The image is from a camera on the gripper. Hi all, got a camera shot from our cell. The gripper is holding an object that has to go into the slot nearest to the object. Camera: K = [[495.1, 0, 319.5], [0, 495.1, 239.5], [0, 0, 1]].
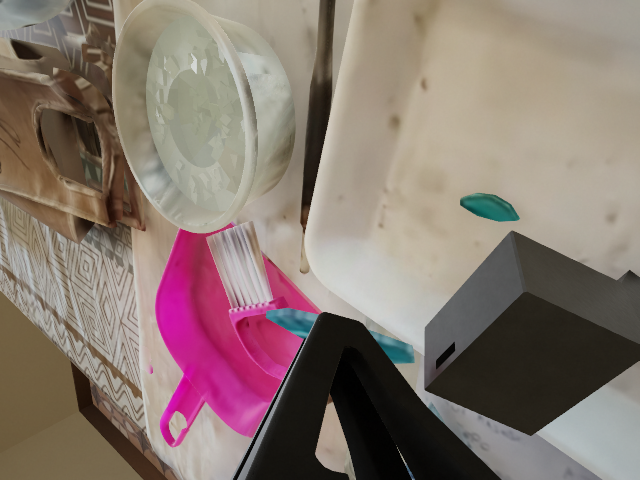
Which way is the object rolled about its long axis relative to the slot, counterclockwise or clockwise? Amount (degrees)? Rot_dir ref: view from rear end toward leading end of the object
counterclockwise, 5 degrees
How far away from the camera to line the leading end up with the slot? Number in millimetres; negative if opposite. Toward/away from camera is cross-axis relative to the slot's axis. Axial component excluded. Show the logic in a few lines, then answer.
Leading end at [415, 358], slot at [445, 355]
Gap along the axis ≈ 6.3 mm
Pushed straight in, it lands at [432, 365]
Its miss has a component of 8.5 px farther from the camera
Scale that way ≈ 1.34 px/mm
Offset = 8.5 / 1.34 = 6.3 mm
So: -6.3
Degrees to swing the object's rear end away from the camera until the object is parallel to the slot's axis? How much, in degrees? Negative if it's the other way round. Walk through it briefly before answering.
If it were straight, the object would be seen about 68° from end-on
It's seen about 62° from end-on
Its rear end leans 68 - 62 = 6° closer to the camera, so its leading end points farther from the camera
So: 6
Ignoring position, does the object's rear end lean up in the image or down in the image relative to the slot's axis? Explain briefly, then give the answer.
Leading end at [415, 358]
50 mm back along its center line: [270, 313]
If it were straight, that would be at [274, 296]
The difference has a component of 16.7 px down in the image
At about 3.31 px/mm, that's 16.7 / 3.31 = 5.0 mm
Its rear end leans asin(5.0 / 50) = 6° that way, so its leading end points up in the image
So: down
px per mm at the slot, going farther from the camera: 1.4
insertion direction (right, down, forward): [0.90, 0.41, 0.11]
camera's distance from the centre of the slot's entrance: 16.4 cm
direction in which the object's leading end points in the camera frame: [0.92, 0.32, 0.24]
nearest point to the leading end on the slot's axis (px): [427, 348]
